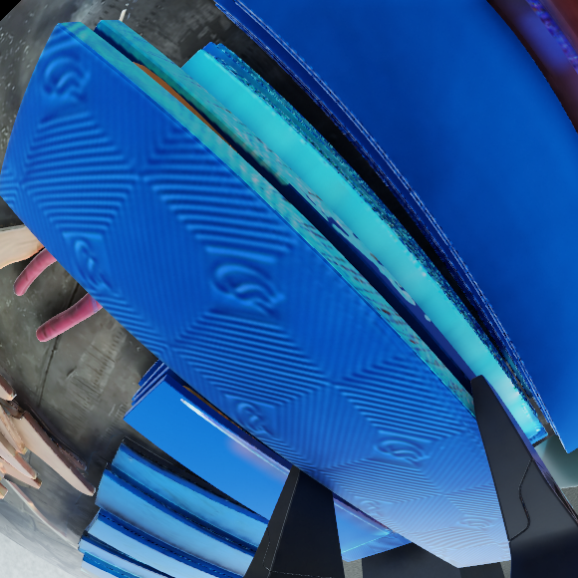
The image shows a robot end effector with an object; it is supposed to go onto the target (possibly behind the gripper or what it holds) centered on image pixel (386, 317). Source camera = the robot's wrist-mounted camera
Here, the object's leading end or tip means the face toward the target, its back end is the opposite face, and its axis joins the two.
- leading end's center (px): [386, 386]
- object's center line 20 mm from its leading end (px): [380, 432]
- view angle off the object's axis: 47°
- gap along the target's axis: 49 mm
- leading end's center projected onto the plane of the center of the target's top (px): [374, 320]
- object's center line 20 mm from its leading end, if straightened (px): [393, 427]
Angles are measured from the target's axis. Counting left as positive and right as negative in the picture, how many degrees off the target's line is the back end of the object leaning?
13°
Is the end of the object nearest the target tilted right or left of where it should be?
right
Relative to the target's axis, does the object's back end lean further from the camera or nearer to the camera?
further
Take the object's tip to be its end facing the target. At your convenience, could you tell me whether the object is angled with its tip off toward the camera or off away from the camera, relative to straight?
Toward
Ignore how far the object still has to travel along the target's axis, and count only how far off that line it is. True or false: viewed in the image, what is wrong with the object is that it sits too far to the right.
False
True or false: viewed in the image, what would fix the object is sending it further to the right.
True
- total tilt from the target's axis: 14°
